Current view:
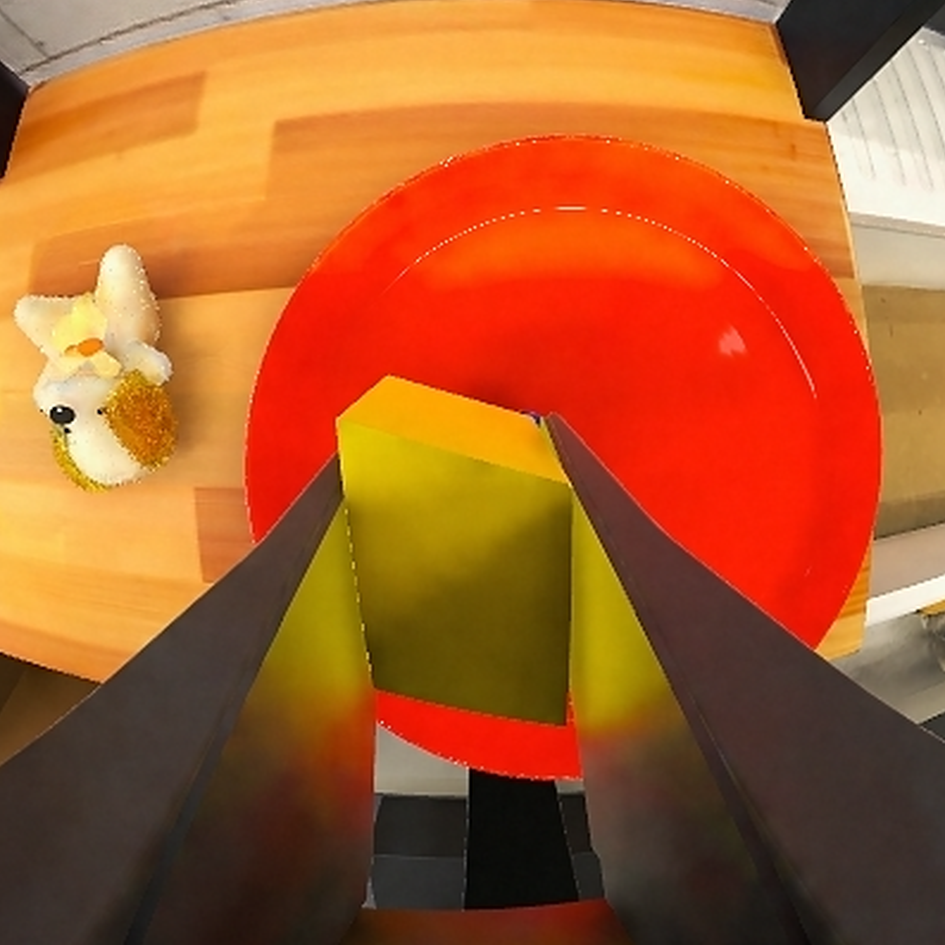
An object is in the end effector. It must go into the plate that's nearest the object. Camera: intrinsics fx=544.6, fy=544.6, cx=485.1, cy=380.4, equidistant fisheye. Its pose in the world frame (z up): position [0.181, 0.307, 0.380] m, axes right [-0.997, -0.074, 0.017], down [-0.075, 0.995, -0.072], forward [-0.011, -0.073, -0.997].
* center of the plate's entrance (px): (602, 473)
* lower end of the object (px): (465, 494)
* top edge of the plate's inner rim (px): (590, 140)
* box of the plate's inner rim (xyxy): [252, 140, 878, 773]
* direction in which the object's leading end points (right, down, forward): [-0.03, -0.13, 0.99]
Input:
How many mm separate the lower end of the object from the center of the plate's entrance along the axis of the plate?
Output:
Hard to tell from nearly end-on: about 17 to 31 mm. A side view would settle it.
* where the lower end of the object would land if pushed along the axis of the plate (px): (467, 479)
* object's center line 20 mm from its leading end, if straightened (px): (462, 512)
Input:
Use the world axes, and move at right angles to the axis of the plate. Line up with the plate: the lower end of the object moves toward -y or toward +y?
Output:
-y
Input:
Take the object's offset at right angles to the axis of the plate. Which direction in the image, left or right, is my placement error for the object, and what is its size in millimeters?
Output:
Left, 33.3 mm
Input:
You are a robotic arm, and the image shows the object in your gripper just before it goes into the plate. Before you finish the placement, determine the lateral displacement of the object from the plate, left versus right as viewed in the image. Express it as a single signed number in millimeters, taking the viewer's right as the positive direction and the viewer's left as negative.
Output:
-33.3 mm
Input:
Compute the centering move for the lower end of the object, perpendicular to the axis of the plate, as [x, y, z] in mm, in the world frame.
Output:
[-33.1, -3.5, 0.0]
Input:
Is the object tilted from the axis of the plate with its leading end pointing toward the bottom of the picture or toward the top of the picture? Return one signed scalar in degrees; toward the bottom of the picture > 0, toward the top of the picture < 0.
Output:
-12
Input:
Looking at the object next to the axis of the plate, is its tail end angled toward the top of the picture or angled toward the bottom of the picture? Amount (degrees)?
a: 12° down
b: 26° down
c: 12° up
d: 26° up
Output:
a
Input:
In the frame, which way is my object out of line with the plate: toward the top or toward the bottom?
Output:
bottom
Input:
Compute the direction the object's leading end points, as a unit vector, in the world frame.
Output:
[0.03, -0.20, -0.98]
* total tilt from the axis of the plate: 12°
